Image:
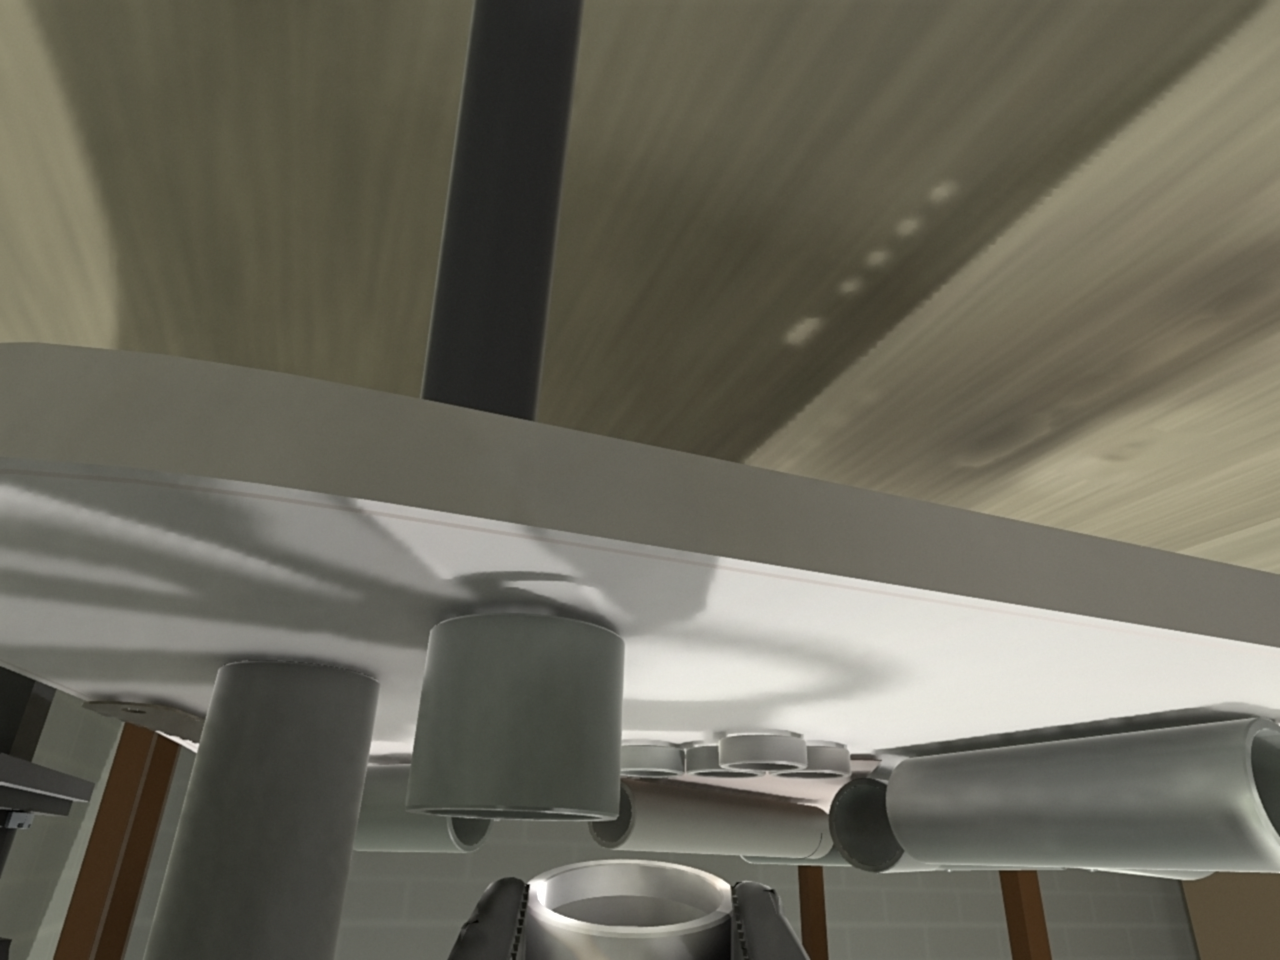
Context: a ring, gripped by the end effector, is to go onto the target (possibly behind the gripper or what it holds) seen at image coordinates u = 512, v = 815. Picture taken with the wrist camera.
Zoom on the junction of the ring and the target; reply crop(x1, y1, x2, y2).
crop(230, 270, 920, 960)
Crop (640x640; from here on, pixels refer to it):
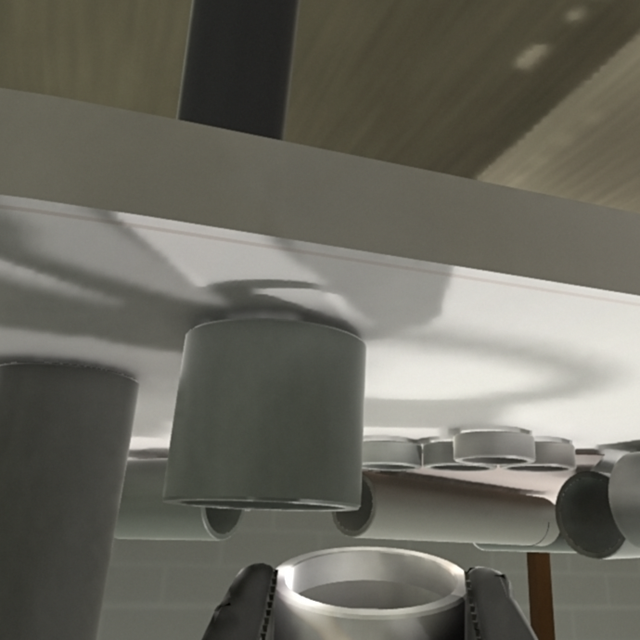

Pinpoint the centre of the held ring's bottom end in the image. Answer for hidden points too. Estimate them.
(371, 576)

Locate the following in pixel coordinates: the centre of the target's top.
(262, 505)

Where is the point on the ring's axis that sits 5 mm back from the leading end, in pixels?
(370, 618)

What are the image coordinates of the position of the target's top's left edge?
(161, 502)

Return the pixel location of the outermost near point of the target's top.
(254, 500)

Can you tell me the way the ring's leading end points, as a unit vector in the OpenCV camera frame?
[0.03, -0.98, 0.18]

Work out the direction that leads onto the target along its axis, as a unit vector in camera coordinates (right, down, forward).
[0.03, -0.90, 0.44]

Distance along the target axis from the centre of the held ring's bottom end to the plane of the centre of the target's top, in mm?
8 mm

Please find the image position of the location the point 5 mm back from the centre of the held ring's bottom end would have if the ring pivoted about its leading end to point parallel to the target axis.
(369, 621)

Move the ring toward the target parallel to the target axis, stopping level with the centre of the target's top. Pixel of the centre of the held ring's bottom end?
(373, 509)

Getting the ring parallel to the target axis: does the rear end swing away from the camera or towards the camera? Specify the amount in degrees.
towards, 16°

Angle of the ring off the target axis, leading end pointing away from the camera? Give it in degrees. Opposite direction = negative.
-16

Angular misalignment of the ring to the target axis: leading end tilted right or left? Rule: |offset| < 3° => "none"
none
